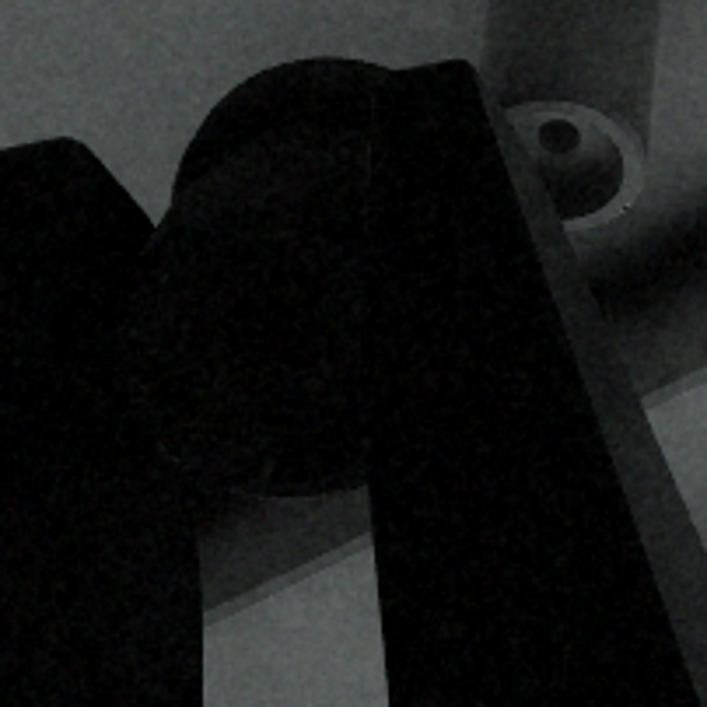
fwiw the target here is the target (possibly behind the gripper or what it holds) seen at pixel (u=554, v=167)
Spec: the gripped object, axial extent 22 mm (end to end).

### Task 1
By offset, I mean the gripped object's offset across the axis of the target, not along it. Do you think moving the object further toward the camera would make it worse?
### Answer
No
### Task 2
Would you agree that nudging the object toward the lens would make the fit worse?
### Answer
No
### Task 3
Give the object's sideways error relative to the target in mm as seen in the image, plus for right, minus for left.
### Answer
-9.1 mm
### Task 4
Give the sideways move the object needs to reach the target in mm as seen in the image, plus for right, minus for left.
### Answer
+9.1 mm
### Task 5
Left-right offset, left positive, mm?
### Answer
9.1 mm
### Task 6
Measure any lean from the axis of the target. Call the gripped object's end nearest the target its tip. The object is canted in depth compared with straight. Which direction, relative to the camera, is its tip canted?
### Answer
Away from the camera
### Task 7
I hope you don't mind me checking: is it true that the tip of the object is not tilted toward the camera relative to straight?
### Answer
Yes
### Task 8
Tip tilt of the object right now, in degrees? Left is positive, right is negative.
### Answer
-6°
